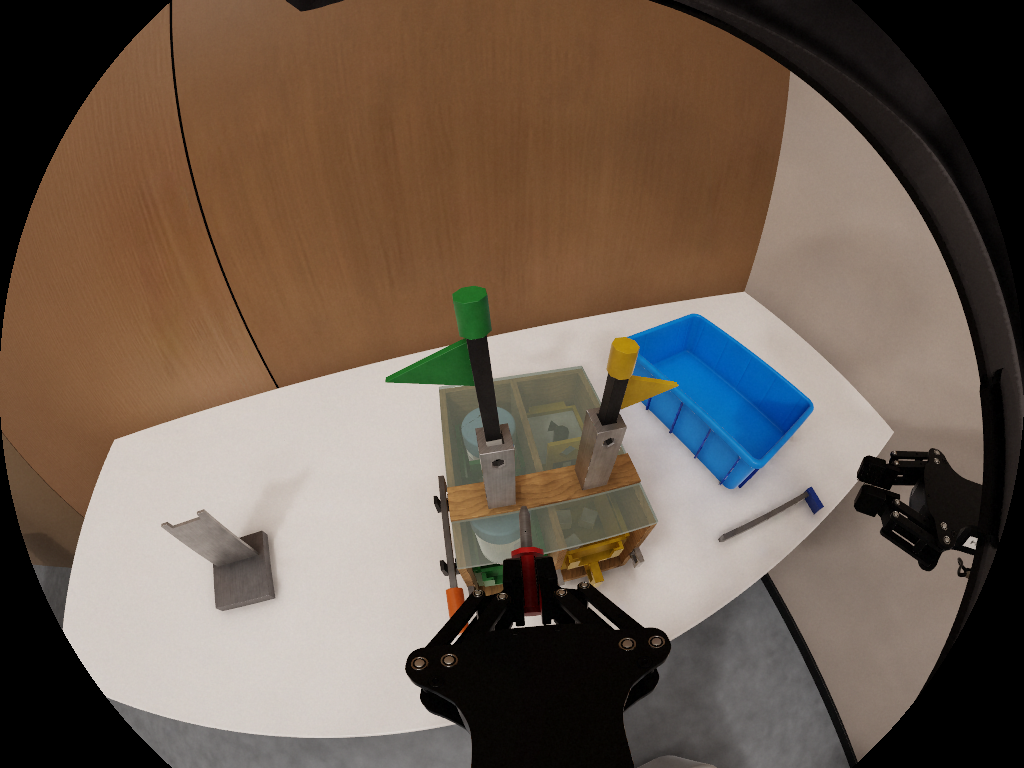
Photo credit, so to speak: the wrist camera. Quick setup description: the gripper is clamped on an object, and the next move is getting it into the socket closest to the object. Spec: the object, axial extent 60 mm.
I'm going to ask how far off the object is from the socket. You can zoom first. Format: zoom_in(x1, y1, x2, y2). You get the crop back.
zoom_in(450, 440, 570, 560)
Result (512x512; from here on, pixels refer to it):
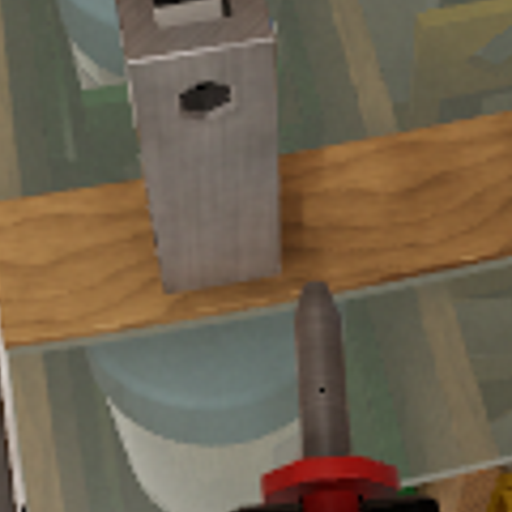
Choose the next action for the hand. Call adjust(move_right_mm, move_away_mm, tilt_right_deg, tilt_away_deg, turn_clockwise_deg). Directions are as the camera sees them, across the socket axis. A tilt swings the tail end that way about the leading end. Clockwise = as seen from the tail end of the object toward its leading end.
adjust(-8.5, -2.6, 9, 2, 0)
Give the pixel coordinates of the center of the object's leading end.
(314, 285)
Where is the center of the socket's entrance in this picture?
(205, 101)
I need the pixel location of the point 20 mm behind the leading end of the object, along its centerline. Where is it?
(325, 427)
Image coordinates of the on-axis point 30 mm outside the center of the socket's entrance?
(247, 290)
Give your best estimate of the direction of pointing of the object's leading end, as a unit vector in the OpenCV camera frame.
[-0.04, -0.67, 0.74]
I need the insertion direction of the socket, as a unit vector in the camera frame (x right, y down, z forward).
[-0.20, -0.67, 0.72]
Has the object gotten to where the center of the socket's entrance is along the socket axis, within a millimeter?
No
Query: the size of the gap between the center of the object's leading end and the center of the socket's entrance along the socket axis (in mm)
30.1
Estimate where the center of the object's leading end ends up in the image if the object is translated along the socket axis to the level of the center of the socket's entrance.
(268, 98)
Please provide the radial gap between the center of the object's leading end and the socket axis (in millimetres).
8.9
